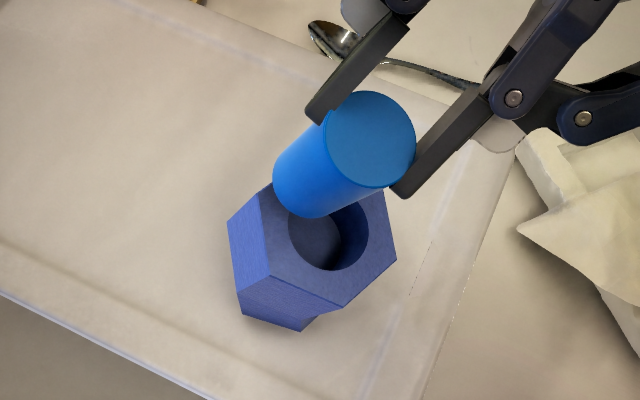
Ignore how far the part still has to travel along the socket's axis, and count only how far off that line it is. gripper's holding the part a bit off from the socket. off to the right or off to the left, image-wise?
to the left

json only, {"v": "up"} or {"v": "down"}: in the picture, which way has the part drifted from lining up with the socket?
{"v": "up"}

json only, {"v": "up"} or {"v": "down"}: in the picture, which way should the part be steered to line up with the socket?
{"v": "down"}

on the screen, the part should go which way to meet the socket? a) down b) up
a

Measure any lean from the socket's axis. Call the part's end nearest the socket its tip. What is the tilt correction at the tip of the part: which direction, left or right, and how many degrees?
Left, 3°

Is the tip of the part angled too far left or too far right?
Too far right

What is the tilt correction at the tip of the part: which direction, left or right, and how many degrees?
Left, 3°

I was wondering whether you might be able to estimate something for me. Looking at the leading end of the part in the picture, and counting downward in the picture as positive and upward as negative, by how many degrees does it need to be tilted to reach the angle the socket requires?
+5°
